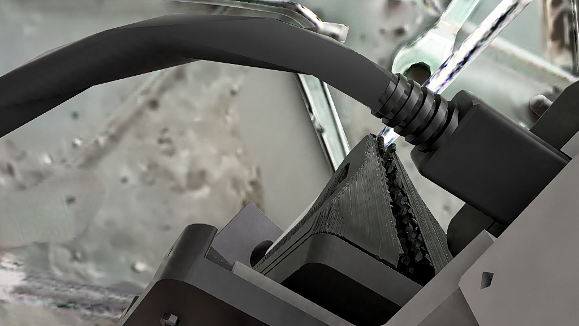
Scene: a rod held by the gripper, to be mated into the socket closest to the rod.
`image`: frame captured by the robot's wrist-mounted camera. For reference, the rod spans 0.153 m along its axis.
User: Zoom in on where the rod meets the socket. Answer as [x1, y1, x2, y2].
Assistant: [220, 190, 320, 290]
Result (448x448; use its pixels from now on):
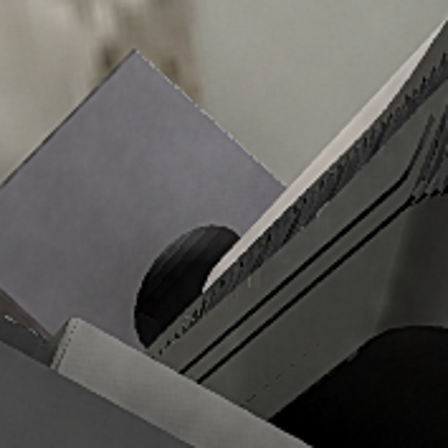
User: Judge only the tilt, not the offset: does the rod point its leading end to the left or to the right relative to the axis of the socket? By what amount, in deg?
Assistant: Left, 12°
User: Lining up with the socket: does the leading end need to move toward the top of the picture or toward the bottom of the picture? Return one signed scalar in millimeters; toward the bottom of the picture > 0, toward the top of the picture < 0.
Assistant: -2
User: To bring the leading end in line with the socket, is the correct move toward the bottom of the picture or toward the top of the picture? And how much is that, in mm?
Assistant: Up, 2 mm
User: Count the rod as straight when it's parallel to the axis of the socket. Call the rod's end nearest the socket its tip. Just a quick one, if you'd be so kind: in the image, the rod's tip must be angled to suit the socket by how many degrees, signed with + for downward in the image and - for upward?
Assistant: -15°
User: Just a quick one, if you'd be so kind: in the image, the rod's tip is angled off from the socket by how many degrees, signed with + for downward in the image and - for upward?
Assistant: +15°
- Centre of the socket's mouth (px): [192, 290]
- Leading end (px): [231, 292]
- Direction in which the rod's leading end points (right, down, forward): [-0.51, 0.62, 0.60]
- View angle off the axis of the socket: 23°
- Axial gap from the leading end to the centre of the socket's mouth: 7 mm
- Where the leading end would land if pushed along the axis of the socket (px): [214, 310]
